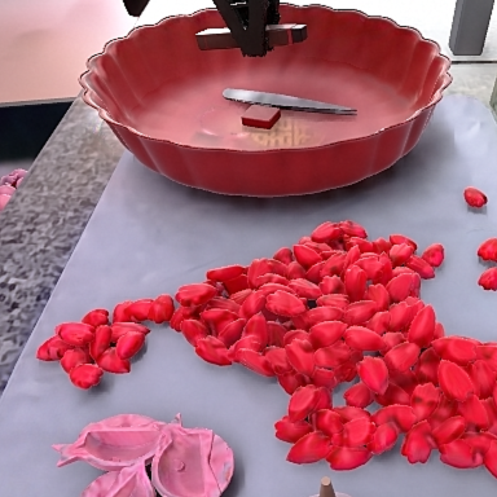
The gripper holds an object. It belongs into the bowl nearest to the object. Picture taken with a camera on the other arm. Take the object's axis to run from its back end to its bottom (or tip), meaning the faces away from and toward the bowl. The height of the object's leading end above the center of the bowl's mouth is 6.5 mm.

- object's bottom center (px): (253, 45)
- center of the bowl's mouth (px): (270, 61)
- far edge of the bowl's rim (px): (262, 5)
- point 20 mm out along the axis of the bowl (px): (266, 22)
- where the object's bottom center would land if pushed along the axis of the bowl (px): (255, 57)

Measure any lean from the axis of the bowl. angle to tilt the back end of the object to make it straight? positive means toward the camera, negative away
+7.6°

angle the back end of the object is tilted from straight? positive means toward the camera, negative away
-7.6°

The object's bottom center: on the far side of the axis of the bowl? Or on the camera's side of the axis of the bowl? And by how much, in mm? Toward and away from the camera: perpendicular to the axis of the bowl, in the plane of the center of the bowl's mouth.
Unclear from this view: somewhere between 0.0 mm and 11.0 mm to the far side. A closer look or another angle would help.

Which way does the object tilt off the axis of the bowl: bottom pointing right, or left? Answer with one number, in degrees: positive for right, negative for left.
+3.8

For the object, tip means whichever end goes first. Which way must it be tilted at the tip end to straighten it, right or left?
left

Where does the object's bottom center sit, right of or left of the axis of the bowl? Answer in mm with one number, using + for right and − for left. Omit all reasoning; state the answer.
-10.5

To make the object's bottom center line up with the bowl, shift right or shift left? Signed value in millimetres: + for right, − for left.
+10.5
